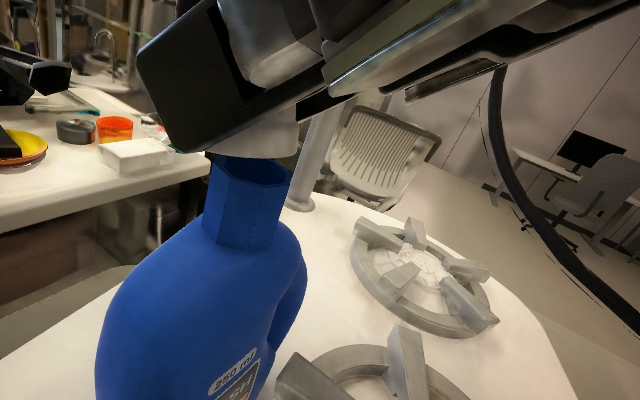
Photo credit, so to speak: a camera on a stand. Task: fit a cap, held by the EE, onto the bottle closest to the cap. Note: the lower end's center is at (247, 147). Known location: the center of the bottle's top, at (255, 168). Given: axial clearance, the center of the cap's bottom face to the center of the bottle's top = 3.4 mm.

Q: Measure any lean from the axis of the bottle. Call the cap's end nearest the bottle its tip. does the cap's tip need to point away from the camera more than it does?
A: yes
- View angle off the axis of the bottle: 67 degrees

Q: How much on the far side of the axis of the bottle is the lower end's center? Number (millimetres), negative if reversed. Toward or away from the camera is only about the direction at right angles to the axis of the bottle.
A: 3.6

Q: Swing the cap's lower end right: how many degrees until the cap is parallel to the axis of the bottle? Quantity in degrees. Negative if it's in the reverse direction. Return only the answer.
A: -11
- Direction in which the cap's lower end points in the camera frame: [-0.12, 0.94, 0.32]
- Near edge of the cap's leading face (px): (241, 157)
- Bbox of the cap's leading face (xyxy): [193, 138, 296, 158]
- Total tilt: 14 degrees
